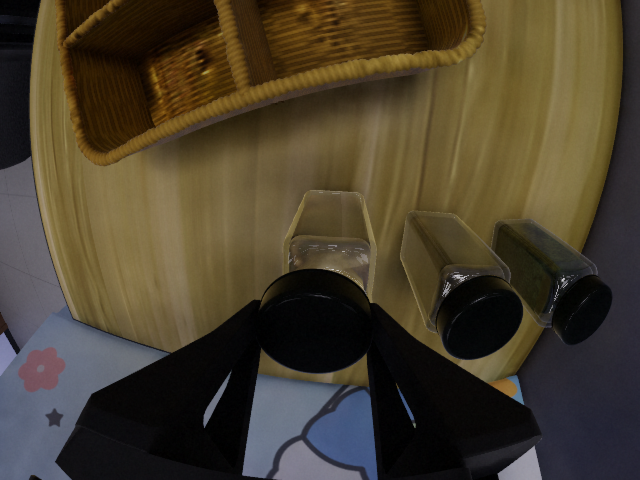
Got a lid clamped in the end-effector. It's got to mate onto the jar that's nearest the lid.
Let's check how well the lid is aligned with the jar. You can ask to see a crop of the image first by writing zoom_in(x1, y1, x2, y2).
zoom_in(230, 200, 410, 380)
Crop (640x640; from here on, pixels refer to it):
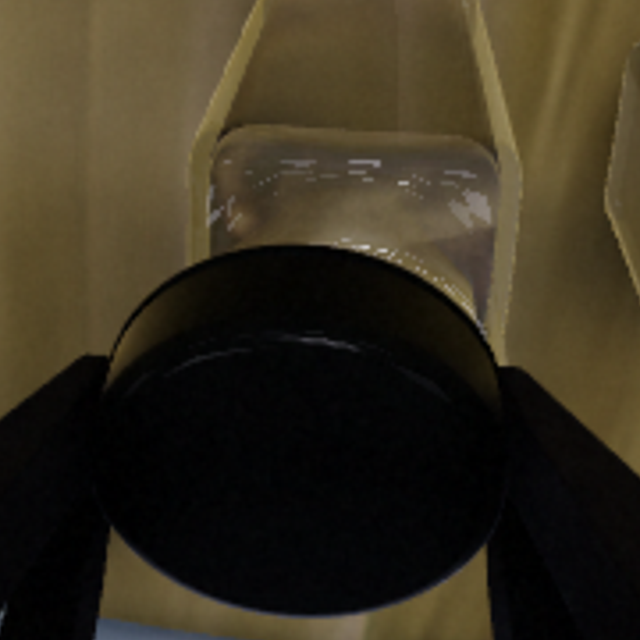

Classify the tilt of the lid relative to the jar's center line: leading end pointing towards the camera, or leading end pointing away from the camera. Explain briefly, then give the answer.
If it were straight, the lid would be seen about 39° from end-on
It's seen about 41° from end-on
Its rear end leans 41 - 39 = 2° away from the camera, so its leading end points towards the camera
Answer: Towards

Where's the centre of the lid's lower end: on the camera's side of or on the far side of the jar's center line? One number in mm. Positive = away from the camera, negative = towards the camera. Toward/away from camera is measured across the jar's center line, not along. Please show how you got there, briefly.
Leading end at (303, 410), jar at (341, 382)
Gap along the axis ≈ 4.4 mm
Pushed straight on, it lands at (306, 385)
Its miss has a component of 6.7 px away from the camera
Scale that way ≈ 6.96 px/mm
Offset = 6.7 / 6.96 = 1.0 mm
Answer: 1.0

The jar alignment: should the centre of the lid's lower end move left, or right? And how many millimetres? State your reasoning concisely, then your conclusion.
Leading end at (303, 410), jar at (341, 382)
Gap along the axis ≈ 4.4 mm
Pushed straight on, it lands at (306, 385)
Its miss has a component of 34.0 px left
Scale that way ≈ 8.9 px/mm
Offset = 34.0 / 8.9 = 3.8 mm
Answer: Right, 3.8 mm

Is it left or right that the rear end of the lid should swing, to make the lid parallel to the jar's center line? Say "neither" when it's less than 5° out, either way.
neither

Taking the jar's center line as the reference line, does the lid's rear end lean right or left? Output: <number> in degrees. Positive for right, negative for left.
0
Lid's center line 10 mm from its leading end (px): (296, 473)
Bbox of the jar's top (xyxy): [175, 237, 506, 501]
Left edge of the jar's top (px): (175, 364)
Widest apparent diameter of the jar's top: 333 px
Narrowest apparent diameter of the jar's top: 262 px
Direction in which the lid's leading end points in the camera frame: [0.06, -0.44, 0.90]
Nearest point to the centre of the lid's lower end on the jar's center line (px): (339, 406)
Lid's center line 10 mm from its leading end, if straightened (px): (296, 471)
